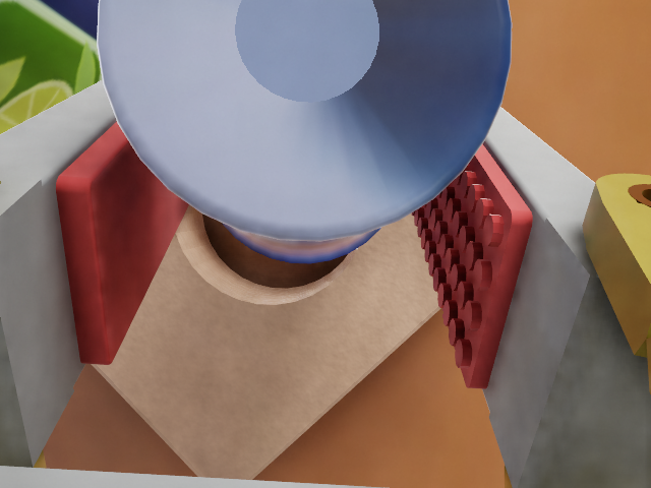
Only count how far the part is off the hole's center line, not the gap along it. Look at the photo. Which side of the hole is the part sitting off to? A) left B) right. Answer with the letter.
B

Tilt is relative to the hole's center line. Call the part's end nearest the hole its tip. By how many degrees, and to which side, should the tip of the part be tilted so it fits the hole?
4° to the right

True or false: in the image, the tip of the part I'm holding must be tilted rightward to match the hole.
True

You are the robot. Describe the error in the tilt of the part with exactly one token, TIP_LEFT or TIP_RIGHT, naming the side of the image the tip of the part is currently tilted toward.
TIP_LEFT

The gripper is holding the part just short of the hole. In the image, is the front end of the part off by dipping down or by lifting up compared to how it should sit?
down

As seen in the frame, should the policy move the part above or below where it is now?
Below

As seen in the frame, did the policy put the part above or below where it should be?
Above

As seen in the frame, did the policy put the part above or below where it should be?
Above
